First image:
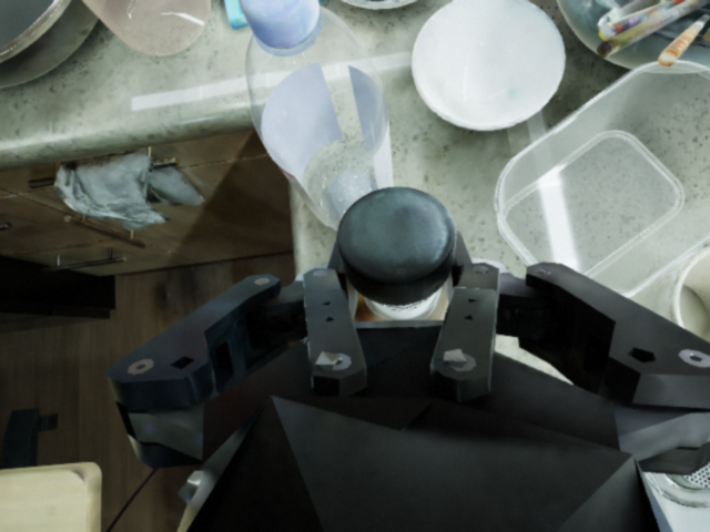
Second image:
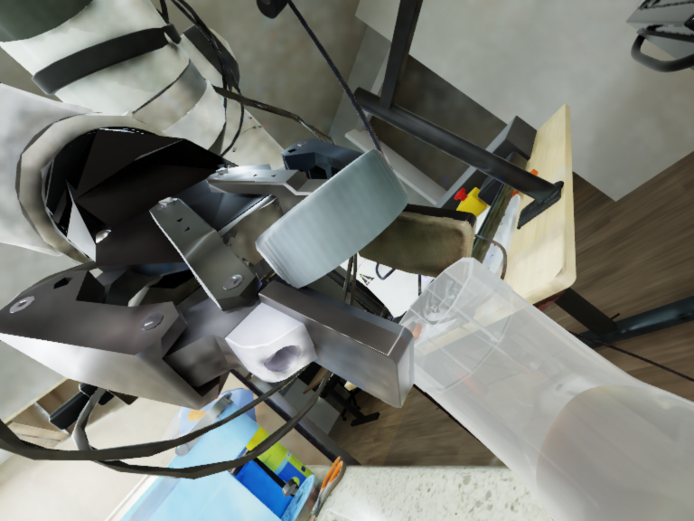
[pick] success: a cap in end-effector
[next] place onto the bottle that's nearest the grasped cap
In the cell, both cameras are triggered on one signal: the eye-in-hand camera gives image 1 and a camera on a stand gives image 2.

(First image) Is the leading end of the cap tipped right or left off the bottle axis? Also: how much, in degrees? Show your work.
Leading end at (397, 255)
10 mm back along its center line: (395, 240)
If it were straight, that would be at (396, 250)
The difference has a component of 0.5 px left
At about 2.91 px/mm, that's 0.5 / 2.91 = 0.2 mm
Its back end leans asin(0.2 / 10) = 1° that way, so its leading end points right
So: 1° right
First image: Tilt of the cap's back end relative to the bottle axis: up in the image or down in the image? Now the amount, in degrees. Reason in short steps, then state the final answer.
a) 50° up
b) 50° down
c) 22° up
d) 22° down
Leading end at (397, 255)
10 mm back along its center line: (395, 240)
If it were straight, that would be at (396, 250)
The difference has a component of 10.4 px up in the image
At about 2.82 px/mm, that's 10.4 / 2.82 = 3.7 mm
Its back end leans asin(3.7 / 10) = 22° that way, so its leading end points down in the image
So: c
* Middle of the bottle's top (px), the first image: (400, 268)
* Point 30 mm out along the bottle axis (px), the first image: (399, 255)
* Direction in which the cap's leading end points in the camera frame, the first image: [0.13, 0.52, 0.85]
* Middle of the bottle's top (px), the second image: (426, 307)
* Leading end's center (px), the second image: (347, 240)
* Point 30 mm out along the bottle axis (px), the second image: (340, 238)
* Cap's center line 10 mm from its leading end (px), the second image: (325, 211)
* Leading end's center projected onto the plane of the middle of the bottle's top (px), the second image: (427, 305)
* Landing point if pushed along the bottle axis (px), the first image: (398, 268)
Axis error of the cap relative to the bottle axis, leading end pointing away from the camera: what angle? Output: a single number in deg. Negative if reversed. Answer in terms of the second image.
17
